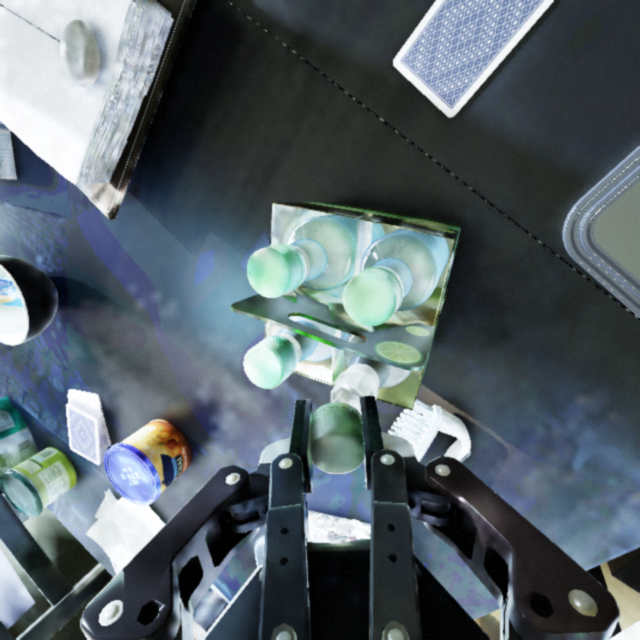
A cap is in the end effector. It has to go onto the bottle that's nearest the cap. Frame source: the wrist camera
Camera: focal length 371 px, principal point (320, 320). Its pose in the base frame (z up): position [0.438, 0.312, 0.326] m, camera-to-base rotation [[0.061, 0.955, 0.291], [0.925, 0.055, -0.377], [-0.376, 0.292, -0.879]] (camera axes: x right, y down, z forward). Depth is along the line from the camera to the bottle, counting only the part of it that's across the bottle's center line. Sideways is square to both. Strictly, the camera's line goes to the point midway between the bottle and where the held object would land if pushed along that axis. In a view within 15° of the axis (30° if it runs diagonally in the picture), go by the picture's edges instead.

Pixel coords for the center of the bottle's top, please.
(348, 401)

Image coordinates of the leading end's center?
(336, 422)

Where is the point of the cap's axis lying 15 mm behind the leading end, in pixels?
(337, 445)

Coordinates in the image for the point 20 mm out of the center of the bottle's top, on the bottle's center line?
(335, 422)

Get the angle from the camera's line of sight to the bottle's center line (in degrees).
34.7

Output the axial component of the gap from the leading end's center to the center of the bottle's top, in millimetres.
16.0

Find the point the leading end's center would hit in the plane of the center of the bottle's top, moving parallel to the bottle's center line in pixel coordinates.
(347, 406)

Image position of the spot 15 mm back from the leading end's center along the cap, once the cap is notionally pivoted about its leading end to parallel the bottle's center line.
(325, 440)

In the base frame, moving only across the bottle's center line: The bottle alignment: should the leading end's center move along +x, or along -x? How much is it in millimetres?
2.6 mm -x

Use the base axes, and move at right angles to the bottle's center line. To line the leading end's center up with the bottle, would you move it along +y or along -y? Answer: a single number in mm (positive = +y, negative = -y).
0.6

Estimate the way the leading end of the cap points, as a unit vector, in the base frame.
[-0.15, -0.34, -0.93]

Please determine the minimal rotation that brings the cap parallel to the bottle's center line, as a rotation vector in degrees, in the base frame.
[20, -9, 0]

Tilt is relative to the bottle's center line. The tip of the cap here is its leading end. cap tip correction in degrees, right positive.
21.8

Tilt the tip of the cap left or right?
Right

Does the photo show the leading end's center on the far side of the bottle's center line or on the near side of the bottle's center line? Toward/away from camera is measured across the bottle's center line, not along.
far side

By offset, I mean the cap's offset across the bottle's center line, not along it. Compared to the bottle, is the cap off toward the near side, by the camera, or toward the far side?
Toward the far side, 2.6 mm.
